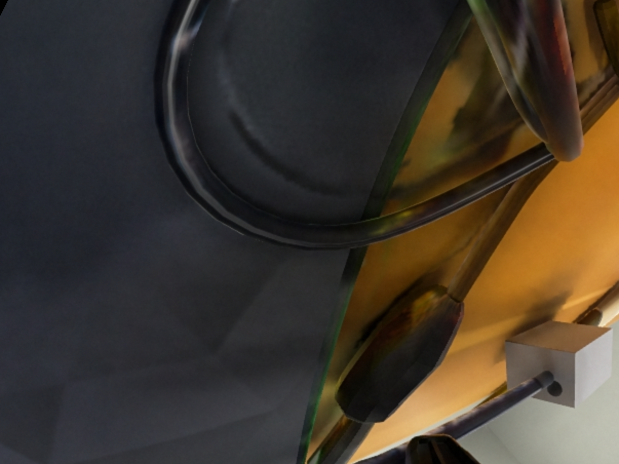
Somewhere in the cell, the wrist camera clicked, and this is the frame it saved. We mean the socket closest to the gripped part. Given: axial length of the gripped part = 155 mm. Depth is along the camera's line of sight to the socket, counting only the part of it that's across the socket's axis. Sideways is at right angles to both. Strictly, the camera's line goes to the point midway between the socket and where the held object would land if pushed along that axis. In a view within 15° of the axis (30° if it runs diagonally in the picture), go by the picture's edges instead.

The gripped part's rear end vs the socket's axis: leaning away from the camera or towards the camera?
towards
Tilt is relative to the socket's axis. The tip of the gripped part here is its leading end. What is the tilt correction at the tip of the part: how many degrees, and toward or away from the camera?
6.8° toward the camera
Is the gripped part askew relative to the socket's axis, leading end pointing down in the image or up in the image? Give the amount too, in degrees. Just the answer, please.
1.0 degrees down
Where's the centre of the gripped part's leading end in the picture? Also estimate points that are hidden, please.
(547, 377)
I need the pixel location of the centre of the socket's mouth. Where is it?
(554, 388)
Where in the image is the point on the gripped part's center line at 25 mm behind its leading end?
(520, 393)
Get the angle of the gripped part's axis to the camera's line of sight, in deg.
31.5
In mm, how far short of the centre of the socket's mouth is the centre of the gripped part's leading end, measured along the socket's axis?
2.3 mm
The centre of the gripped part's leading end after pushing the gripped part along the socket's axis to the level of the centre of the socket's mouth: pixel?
(549, 376)
